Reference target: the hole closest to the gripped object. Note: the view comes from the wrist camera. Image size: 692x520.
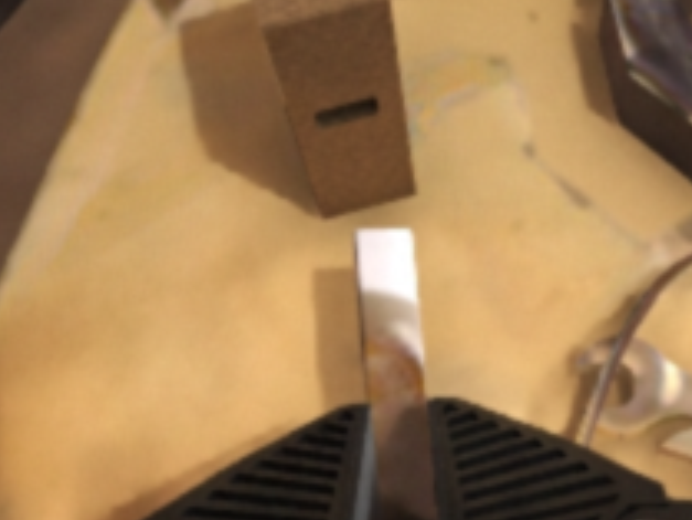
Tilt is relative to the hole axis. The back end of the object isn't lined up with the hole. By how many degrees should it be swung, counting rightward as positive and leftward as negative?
+10°
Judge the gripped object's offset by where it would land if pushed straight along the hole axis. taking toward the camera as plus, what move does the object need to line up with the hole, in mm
+6.3 mm
